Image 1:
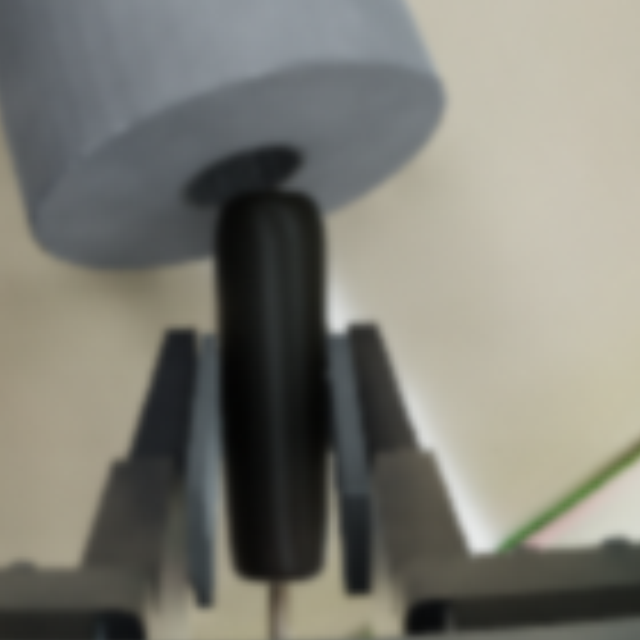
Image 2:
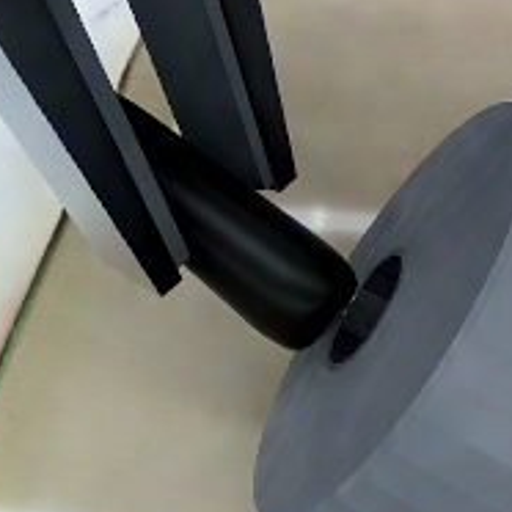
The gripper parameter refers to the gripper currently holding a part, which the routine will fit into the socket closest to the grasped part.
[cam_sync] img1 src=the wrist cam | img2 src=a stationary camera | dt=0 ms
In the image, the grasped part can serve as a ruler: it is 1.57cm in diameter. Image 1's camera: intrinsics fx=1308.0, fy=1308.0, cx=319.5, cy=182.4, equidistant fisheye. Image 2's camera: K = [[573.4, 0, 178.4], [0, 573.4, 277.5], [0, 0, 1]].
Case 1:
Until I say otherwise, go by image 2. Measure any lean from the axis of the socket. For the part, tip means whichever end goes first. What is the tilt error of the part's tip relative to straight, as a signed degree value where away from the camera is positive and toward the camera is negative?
-19°
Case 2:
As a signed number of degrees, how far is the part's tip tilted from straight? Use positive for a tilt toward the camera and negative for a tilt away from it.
+19°
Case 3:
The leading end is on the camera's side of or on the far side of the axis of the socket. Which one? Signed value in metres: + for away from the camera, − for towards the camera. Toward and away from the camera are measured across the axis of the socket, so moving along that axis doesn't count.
0.0009
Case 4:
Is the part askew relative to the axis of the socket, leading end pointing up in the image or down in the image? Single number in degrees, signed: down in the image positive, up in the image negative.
10
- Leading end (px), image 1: (269, 194)
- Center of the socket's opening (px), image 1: (243, 177)
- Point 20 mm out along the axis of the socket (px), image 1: (290, 309)
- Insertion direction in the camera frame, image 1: [-0.33, -0.88, 0.35]
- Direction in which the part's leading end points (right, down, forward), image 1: [-0.03, -0.99, 0.16]
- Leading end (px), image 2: (332, 320)
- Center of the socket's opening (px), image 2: (364, 309)
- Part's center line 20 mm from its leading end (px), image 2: (224, 232)
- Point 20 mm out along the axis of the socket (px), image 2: (232, 235)
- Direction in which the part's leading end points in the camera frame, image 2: [0.70, 0.62, -0.36]
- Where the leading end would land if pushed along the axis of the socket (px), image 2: (349, 330)
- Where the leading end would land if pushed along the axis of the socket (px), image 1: (262, 177)
